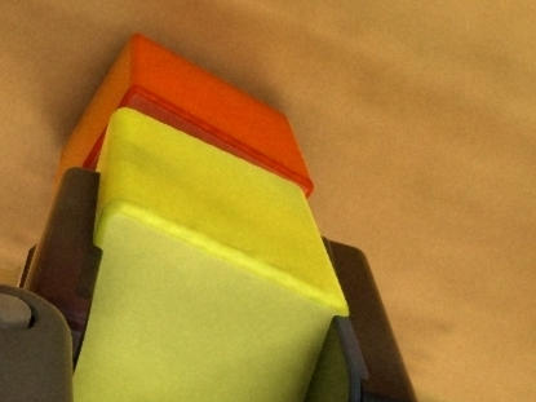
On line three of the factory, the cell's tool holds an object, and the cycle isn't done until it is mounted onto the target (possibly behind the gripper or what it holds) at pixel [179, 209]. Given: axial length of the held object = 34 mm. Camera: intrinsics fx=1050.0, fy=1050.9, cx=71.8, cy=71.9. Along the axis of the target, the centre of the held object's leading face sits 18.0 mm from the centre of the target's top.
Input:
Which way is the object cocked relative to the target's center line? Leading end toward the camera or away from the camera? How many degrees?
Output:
1.4° away

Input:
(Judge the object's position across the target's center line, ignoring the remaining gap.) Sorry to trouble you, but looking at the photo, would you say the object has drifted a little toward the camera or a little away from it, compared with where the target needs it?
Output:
toward

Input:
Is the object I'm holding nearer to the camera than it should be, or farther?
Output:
It's nearer than it should be.

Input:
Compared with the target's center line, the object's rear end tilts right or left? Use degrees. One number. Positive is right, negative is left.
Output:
-0.4

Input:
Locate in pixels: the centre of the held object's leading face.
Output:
(181, 239)

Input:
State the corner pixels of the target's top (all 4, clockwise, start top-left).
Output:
(134, 82), (320, 187), (221, 328), (43, 231)

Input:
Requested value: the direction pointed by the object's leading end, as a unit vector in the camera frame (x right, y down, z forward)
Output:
[0.07, -0.27, 0.96]

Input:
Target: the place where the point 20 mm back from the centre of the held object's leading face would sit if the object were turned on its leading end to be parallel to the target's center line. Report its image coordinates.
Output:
(188, 312)

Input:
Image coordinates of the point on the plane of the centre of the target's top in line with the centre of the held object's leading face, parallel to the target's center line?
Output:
(177, 187)

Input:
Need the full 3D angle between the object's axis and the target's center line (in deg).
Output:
1.5
